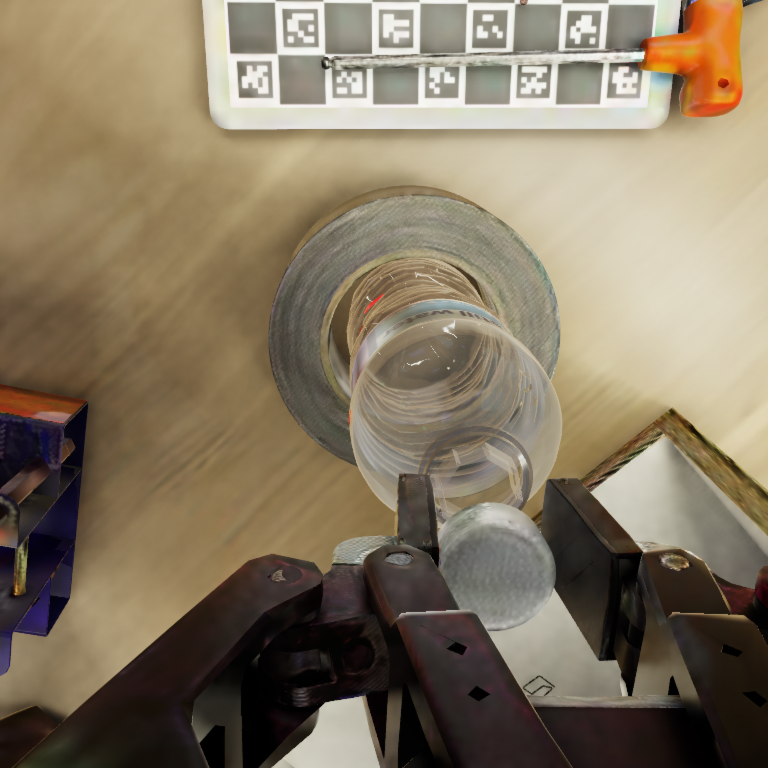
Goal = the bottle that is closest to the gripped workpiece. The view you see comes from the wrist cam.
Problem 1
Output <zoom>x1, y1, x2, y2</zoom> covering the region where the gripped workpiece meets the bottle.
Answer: <zoom>410, 420, 650, 660</zoom>
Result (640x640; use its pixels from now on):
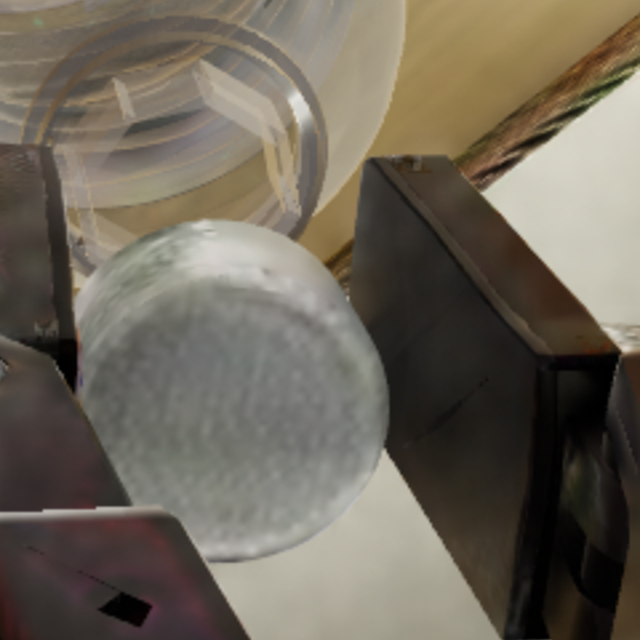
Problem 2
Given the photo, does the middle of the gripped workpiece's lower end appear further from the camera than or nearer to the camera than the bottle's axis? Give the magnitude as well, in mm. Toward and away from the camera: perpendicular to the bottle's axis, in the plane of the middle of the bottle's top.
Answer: 5.7 mm further
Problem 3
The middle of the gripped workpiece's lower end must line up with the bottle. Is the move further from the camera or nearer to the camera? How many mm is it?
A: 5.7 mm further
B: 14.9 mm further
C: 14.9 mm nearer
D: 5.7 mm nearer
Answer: D
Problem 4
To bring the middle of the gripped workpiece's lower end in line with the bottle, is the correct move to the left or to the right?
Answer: Right
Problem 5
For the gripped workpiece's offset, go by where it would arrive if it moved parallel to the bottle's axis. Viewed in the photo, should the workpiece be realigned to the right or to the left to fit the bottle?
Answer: Right
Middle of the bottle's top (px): (185, 199)
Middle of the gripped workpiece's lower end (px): (207, 362)
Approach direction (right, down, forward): [-0.04, -0.32, 0.95]
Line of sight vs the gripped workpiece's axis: 31.7°
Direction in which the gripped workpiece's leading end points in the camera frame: [-0.06, -0.29, 0.96]
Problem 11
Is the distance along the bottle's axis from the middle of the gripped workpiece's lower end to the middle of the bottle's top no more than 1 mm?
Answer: No
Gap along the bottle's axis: 17.5 mm
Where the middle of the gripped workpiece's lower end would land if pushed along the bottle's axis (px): (175, 259)
